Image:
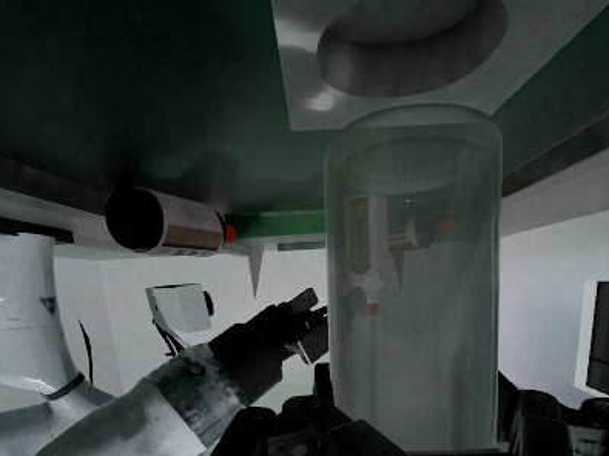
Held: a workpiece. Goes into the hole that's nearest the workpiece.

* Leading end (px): [407, 149]
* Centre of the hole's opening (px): [406, 53]
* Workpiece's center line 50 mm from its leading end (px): [408, 281]
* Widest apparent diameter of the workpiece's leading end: 175 px
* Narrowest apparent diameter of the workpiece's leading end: 79 px
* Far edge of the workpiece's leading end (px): [407, 181]
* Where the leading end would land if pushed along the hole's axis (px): [406, 54]

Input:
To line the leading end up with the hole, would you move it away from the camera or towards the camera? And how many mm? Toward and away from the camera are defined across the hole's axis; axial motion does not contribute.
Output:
Towards, 1 mm

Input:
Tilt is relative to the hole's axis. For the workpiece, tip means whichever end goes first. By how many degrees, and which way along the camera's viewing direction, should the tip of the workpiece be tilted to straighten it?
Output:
7° toward the camera

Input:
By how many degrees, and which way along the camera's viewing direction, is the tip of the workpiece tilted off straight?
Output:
7° away from the camera
